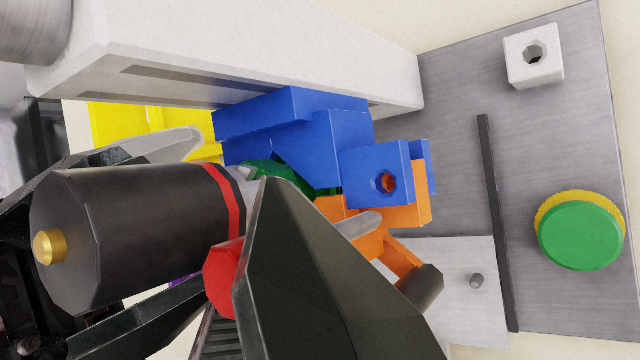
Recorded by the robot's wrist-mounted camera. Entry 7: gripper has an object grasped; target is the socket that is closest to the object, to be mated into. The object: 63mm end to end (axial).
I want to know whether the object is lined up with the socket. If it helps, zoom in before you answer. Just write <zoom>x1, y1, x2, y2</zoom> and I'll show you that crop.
<zoom>310, 120, 440, 250</zoom>
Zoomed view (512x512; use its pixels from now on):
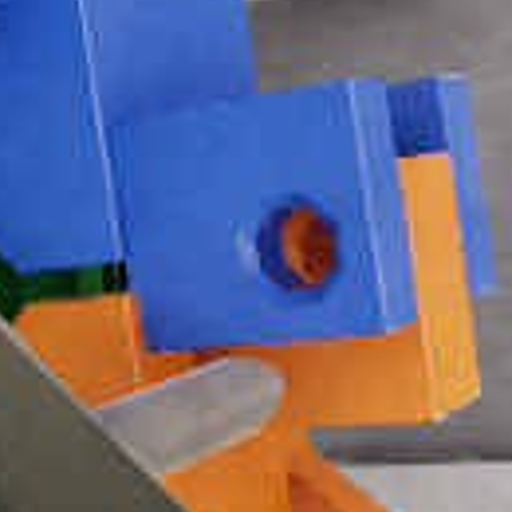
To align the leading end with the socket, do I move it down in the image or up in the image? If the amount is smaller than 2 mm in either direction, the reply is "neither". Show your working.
Leading end at (270, 380), socket at (289, 250)
Gap along the axis ≈ 7.5 mm
Pushed straight in, it lands at (306, 365)
Its miss has a component of 114.4 px down in the image
Scale that way ≈ 11.43 px/mm
Offset = 114.4 / 11.43 = 10.0 mm
Answer: Up
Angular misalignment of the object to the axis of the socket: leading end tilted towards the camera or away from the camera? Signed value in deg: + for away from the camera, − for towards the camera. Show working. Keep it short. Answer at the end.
Leading end at (270, 380)
20 mm back along its center line: (137, 439)
If it were straight, that would be at (152, 430)
The difference has a component of 18.0 px away from the camera
At about 11.58 px/mm, that's 18.0 / 11.58 = 1.6 mm
Its rear end leans asin(1.6 / 20) = 5° that way, so its leading end points towards the camera
Answer: -5
